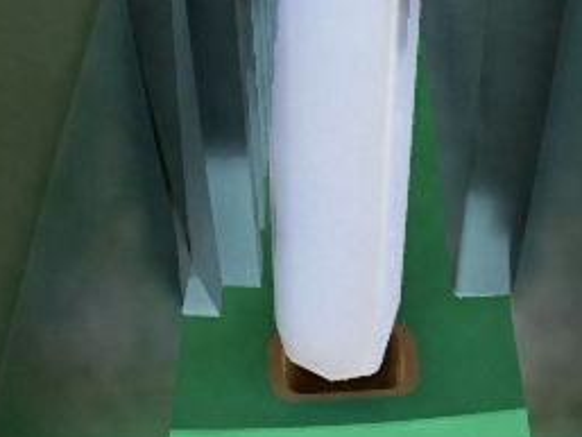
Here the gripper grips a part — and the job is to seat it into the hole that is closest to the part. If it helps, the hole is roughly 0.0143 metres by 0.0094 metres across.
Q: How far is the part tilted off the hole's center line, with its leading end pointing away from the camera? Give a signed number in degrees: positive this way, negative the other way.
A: -1
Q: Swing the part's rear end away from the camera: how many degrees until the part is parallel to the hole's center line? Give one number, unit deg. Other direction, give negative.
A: -1
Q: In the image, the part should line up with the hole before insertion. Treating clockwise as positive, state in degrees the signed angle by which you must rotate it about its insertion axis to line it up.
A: -10°
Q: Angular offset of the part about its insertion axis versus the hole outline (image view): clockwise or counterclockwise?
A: clockwise
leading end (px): (340, 361)
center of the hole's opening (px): (343, 361)
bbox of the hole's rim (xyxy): [281, 329, 405, 394]
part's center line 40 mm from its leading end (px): (344, 94)
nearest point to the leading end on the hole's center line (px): (343, 357)
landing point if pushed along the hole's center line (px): (340, 364)
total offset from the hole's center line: 0.001 m
